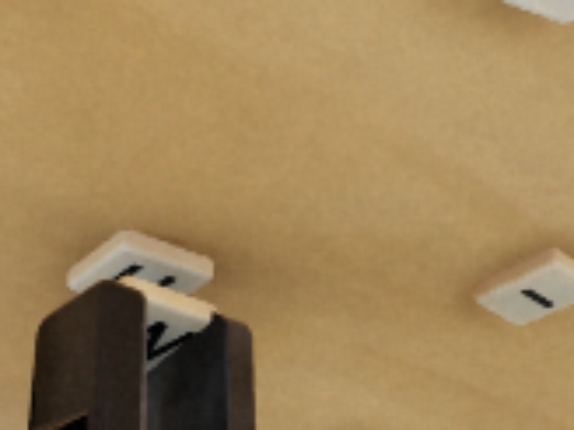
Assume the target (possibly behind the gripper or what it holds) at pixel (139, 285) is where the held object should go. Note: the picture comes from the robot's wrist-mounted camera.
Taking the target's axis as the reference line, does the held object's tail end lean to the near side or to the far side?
near side
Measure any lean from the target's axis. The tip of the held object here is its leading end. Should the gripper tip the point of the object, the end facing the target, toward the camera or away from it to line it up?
Toward the camera
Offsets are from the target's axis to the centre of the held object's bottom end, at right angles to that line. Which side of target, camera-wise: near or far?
Near.
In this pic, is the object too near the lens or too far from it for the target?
Too near
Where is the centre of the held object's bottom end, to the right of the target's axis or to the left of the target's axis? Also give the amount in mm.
0 mm
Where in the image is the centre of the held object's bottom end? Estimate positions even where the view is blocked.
[138, 318]
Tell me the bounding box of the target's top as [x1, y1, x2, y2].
[63, 246, 217, 318]
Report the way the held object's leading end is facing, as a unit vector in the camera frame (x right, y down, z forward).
[-0.09, -0.71, 0.70]
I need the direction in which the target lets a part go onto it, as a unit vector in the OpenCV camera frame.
[0.03, -0.81, 0.59]
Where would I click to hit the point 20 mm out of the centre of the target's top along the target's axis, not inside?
[136, 395]
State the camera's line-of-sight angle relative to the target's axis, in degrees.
62.3°
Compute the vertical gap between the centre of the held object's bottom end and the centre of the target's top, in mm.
8 mm
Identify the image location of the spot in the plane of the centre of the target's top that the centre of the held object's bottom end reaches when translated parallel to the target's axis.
[140, 275]
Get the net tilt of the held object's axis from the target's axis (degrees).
11.3°
